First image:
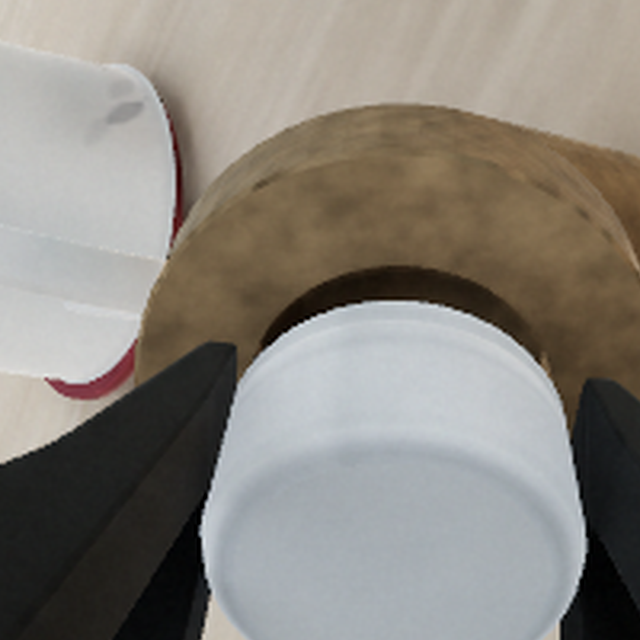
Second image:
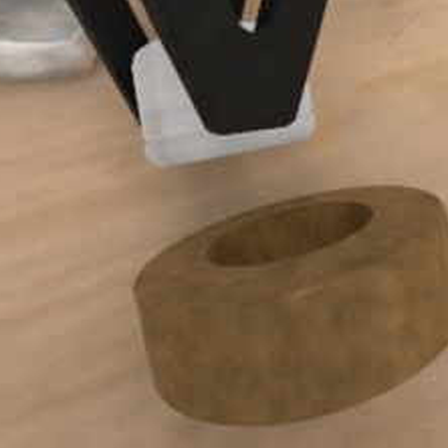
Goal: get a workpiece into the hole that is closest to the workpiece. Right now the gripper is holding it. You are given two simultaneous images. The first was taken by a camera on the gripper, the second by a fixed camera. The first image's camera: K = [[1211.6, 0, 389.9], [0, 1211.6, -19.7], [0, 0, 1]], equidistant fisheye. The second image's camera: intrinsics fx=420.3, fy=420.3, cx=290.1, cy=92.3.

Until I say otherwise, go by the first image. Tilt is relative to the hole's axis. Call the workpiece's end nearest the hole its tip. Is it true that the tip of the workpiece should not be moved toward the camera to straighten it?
Yes

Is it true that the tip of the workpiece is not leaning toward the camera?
No

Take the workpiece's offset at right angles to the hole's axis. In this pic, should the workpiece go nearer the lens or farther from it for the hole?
Farther

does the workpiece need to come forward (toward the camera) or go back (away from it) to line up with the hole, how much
back, 8 mm

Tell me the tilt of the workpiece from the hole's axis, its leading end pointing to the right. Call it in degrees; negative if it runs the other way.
0
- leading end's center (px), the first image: (396, 428)
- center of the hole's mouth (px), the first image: (400, 401)
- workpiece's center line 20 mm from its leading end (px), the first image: (392, 568)
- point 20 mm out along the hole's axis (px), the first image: (396, 505)
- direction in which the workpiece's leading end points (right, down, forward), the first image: [0.02, -0.27, 0.96]
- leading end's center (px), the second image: (235, 152)
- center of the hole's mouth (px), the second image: (289, 229)
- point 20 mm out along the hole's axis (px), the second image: (266, 133)
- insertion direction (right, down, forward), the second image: [0.24, 0.97, -0.04]
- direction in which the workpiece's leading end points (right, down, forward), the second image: [0.18, 0.98, -0.09]
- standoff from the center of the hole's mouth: 18 mm
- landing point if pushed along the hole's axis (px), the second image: (257, 244)
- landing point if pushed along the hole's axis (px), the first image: (399, 340)
